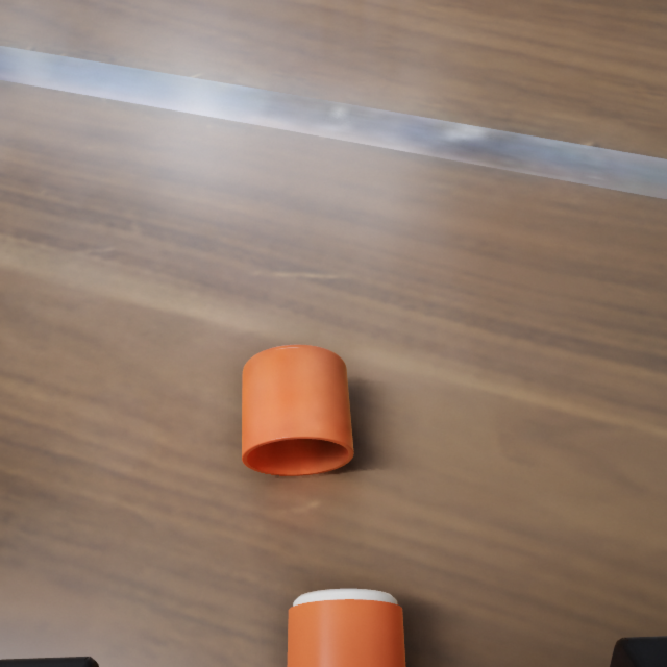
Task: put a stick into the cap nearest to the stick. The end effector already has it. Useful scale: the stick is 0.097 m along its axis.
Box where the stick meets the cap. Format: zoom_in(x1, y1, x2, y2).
zoom_in(180, 277, 570, 667)
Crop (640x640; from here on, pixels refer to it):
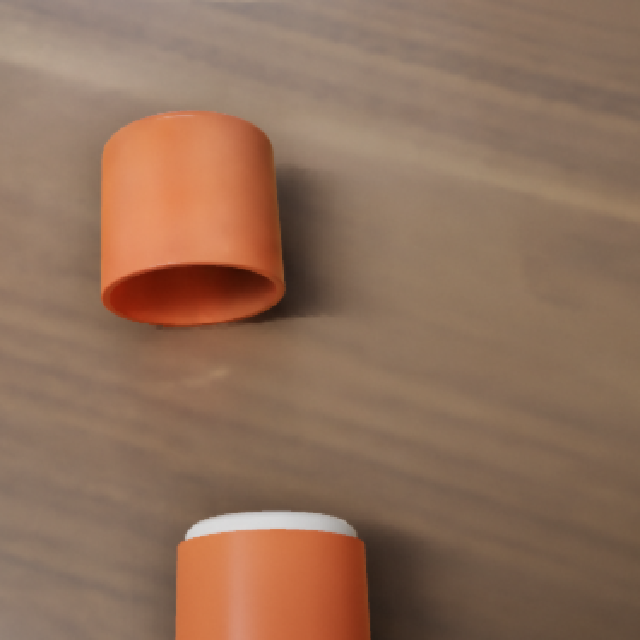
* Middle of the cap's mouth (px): (193, 296)
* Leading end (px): (270, 527)
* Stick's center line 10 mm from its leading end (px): (272, 609)
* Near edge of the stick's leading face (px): (272, 509)
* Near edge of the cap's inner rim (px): (189, 265)
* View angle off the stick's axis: 79°
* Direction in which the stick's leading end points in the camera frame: [-0.01, -0.85, 0.52]
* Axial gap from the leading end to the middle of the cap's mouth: 33 mm
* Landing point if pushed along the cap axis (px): (254, 291)
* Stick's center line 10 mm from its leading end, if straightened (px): (276, 609)

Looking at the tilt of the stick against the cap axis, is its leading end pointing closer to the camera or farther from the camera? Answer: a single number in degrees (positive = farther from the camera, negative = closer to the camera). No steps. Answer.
1

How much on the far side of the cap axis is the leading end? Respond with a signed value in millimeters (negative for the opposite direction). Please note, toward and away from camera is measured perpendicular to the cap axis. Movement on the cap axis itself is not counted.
-1

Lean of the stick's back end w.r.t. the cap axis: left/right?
Left

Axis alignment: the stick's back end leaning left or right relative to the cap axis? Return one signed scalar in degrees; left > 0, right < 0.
3
